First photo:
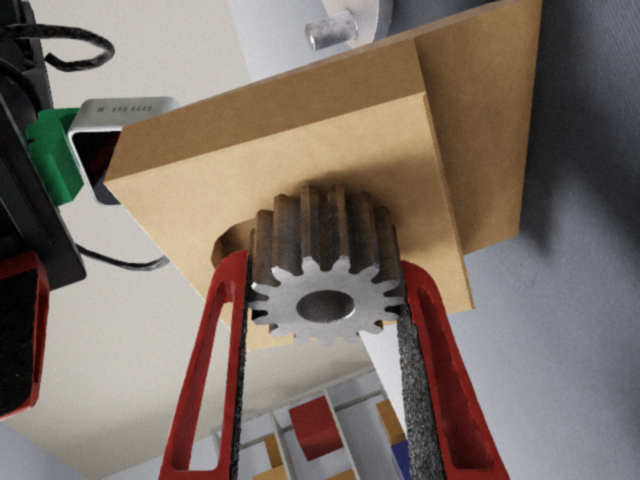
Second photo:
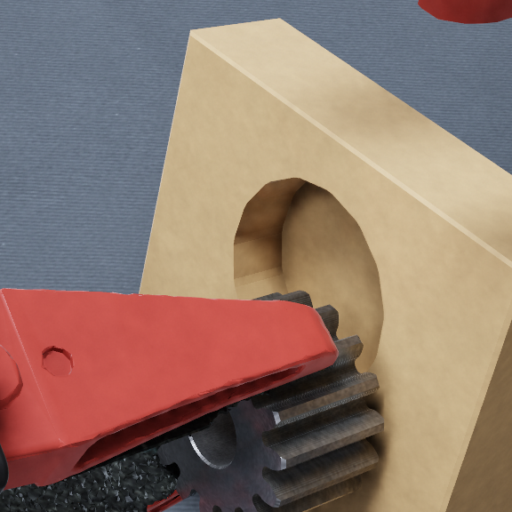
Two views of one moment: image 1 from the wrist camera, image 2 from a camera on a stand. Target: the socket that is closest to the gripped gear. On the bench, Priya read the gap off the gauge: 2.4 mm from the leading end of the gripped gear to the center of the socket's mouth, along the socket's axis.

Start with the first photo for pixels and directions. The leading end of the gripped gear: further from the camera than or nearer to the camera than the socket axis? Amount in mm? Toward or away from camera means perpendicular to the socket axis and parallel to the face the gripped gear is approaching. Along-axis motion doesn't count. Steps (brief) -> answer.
The first photo: leading end at [322, 234], socket at [281, 262]
The second photo: leading end at [312, 392], socket at [304, 287]
Let g be the gap along the axis, d the offset away from the first photo's camera, and s the offset to the right in the first photo
s ≈ 12.5 mm
In the first photo it looks -8.8 mm out along the axis: 0.78 g + 0.62 d - 0.03 s = -8.8
In the second photo it looks 20.4 mm across the axis (down is positive): -0.89 d + 0.45 s = 20.4
Solving: g = 2.4 mm, d = -16.6 mm
So: 16.6 mm nearer

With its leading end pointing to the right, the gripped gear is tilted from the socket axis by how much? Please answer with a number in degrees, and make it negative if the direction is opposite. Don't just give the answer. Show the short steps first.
Leading end at [322, 234]
20 mm back along its center line: [325, 290]
If it were straight, that would be at [324, 289]
The difference has a component of 1.4 px to the right
At about 3.72 px/mm, that's 1.4 / 3.72 = 0.4 mm
Its rear end leans asin(0.4 / 20) = 1° that way, so its leading end points to the left
So: -1
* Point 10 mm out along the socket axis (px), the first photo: [280, 288]
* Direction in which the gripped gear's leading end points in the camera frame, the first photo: [-0.03, -0.76, 0.65]
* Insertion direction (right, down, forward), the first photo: [-0.01, -0.75, 0.66]
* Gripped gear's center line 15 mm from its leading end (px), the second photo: [253, 413]
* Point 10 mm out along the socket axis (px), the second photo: [266, 298]
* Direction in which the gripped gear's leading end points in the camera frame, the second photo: [0.74, -0.20, 0.64]
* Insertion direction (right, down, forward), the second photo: [0.73, -0.20, 0.66]
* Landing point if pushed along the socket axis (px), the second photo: [321, 389]
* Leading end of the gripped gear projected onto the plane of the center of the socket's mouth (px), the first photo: [322, 228]

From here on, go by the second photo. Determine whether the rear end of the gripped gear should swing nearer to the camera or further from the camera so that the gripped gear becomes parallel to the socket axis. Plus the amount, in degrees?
1° nearer
